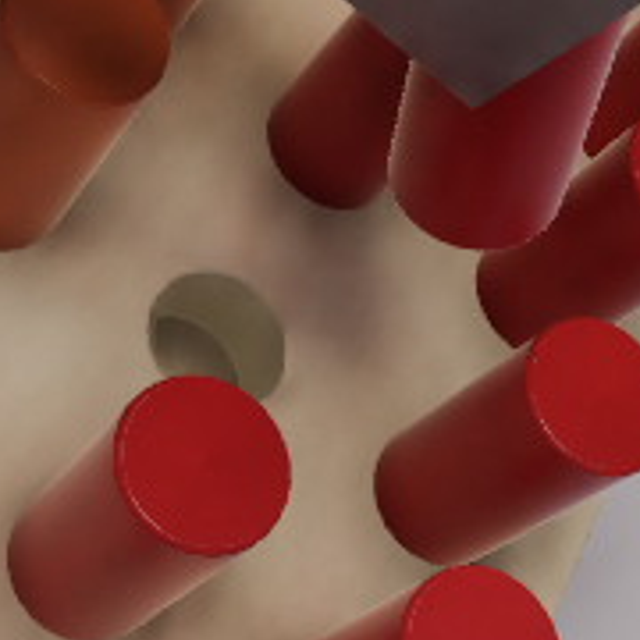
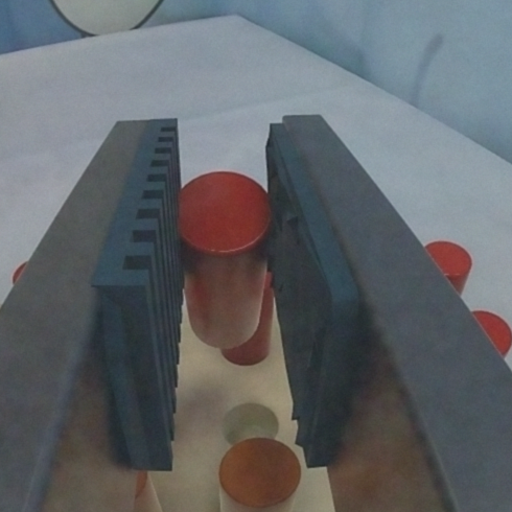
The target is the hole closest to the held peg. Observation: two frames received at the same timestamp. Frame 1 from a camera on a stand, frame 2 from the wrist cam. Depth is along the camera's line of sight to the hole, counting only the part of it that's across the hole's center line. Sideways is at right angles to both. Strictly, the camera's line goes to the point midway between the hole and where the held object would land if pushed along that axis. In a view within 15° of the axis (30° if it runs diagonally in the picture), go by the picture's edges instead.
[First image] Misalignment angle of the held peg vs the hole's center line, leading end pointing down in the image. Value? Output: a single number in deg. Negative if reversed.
20

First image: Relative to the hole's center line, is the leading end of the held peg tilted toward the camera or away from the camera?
away

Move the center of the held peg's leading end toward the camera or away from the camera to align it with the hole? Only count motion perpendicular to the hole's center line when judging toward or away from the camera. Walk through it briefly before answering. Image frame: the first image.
The first image: leading end at (474, 181), hole at (219, 339)
The second image: leading end at (224, 317), hole at (249, 425)
Let g be the gap along the axis, d the offset away from the first image's camera, and s the offset downward in the first image
s ≈ 5.1 mm
In the first image it looks 23.7 mm out along the axis: 0.52 g + 0.85 d - 0.02 s = 23.7
In the second image it looks -6.1 mm across the axis (right is positive): -0.99 d + 0.17 s = -6.1
Solving: g = 34.3 mm, d = 7.0 mm
Answer: toward
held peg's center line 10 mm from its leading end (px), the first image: (497, 102)
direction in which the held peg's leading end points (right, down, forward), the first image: [-0.10, 0.50, 0.86]
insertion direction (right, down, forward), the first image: [-0.41, 0.33, 0.85]
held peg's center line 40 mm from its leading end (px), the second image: (222, 210)
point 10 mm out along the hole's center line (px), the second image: (250, 404)
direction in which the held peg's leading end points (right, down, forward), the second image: [0.03, 0.66, 0.75]
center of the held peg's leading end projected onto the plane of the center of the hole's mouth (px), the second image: (226, 404)
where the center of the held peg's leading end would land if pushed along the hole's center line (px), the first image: (301, 335)
